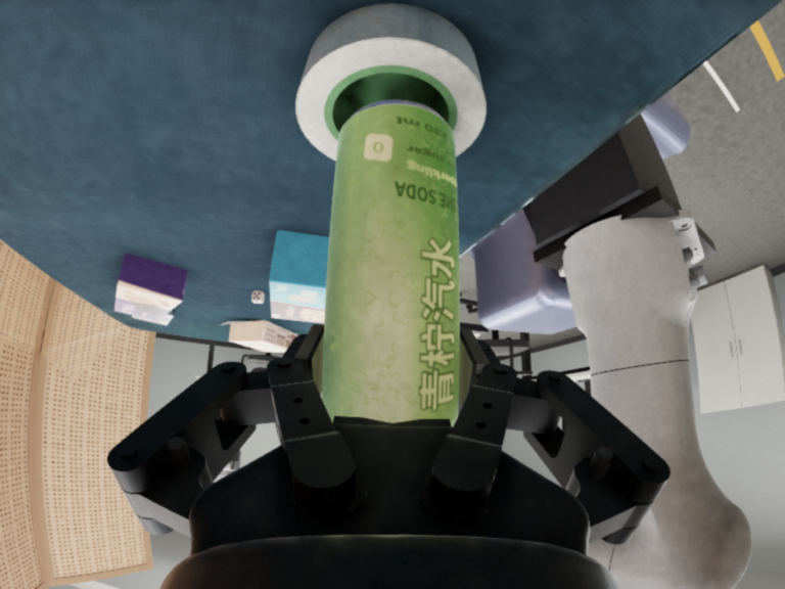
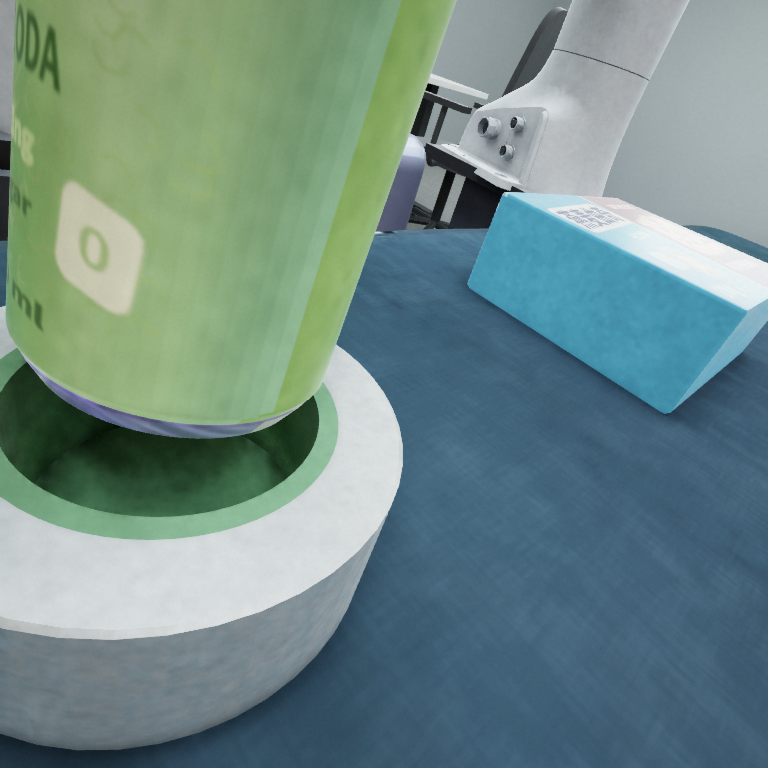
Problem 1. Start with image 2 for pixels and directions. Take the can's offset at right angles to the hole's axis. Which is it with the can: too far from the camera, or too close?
Too far from the camera, 5 mm.
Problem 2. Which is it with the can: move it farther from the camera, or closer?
Move it closer to the camera, 5 mm.
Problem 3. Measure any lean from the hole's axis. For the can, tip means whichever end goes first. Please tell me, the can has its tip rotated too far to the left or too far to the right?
Too far to the left.
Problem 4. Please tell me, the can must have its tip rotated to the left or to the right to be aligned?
To the right.
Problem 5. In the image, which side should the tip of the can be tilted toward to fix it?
Right
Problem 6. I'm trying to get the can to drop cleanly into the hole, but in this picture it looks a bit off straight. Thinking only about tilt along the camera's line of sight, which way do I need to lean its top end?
Toward the camera
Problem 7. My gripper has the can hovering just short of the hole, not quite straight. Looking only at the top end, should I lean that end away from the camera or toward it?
Toward the camera.
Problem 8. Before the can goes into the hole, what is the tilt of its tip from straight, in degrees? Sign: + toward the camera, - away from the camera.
+6.0°
